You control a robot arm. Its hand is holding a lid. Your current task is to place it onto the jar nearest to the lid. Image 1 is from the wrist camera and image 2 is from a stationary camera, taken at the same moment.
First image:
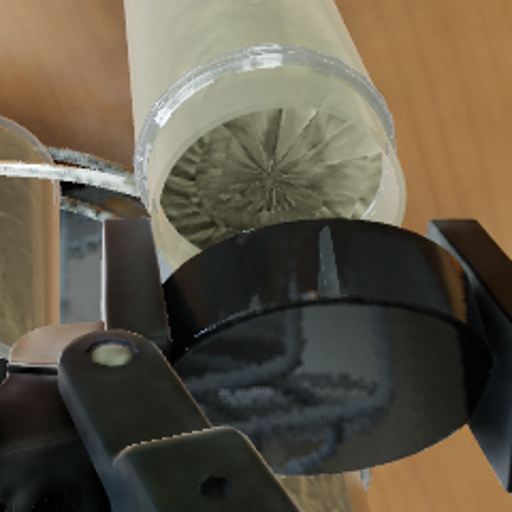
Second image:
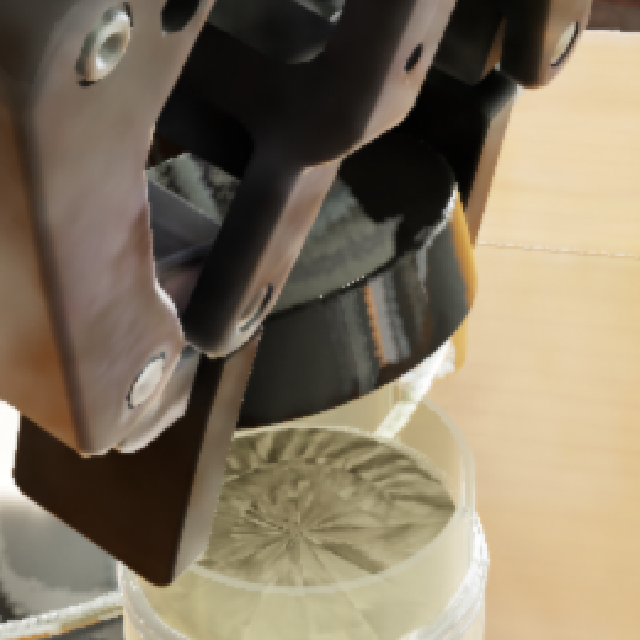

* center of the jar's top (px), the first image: (278, 210)
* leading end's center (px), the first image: (307, 317)
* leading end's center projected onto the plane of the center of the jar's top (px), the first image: (282, 221)
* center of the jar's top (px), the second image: (298, 470)
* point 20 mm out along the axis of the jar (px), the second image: (293, 334)
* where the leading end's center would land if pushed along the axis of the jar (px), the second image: (279, 467)
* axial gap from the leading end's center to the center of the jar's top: 2.19 cm
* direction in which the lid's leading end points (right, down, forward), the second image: [0.27, 0.85, 0.45]
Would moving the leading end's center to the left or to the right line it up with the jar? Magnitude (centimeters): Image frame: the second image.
right, 0.22 cm
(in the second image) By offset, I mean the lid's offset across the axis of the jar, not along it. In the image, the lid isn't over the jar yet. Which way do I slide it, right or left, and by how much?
Right, 2.2 mm
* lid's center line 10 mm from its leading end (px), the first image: (319, 382)
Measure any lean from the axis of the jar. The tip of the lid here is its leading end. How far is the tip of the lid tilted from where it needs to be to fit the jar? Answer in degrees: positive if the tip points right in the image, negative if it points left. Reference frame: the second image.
+12°
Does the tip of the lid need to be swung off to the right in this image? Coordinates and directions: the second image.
No.
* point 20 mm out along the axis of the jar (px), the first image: (301, 296)
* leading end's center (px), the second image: (273, 317)
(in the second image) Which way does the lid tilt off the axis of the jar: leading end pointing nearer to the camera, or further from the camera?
nearer
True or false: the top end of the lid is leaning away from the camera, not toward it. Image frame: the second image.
True
